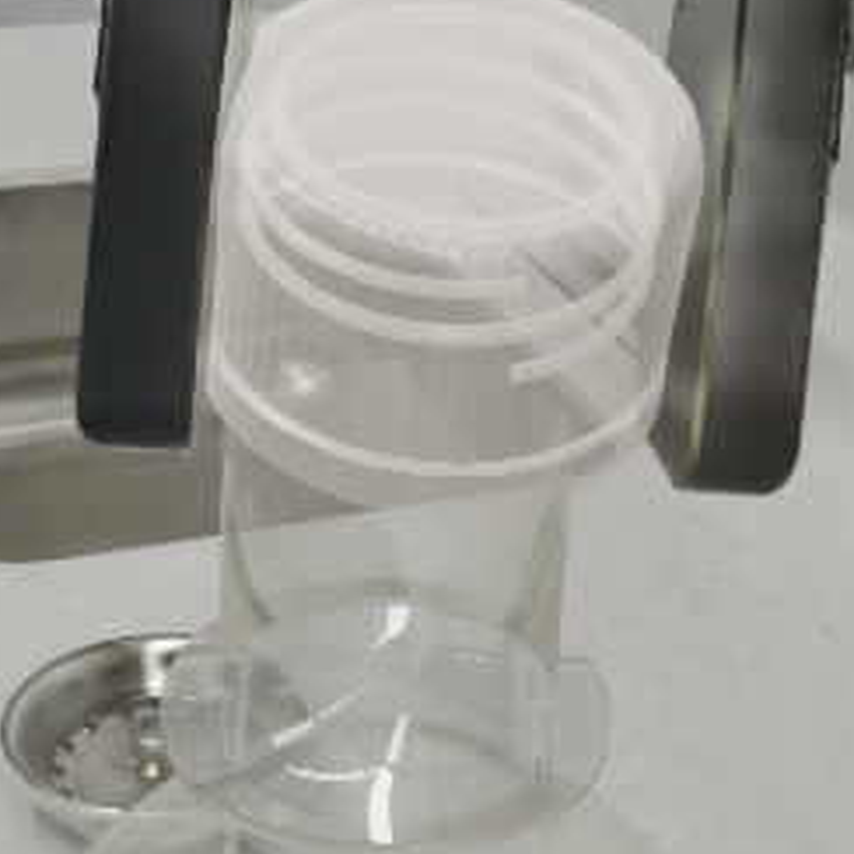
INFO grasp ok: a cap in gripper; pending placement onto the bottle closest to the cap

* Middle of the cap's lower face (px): (432, 342)
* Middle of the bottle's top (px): (388, 678)
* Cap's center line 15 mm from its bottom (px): (455, 160)
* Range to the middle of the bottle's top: 14.7 cm
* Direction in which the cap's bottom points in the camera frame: [-0.11, 0.80, 0.59]
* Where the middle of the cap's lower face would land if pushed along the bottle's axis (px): (416, 673)
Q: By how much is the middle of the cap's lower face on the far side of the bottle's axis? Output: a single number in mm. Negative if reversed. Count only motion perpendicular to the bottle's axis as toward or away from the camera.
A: 1
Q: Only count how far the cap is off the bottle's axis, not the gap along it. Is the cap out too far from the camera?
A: Yes
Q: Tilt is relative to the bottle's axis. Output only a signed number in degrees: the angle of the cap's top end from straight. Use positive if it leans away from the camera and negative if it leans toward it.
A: -17
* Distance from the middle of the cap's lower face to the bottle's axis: 2 mm
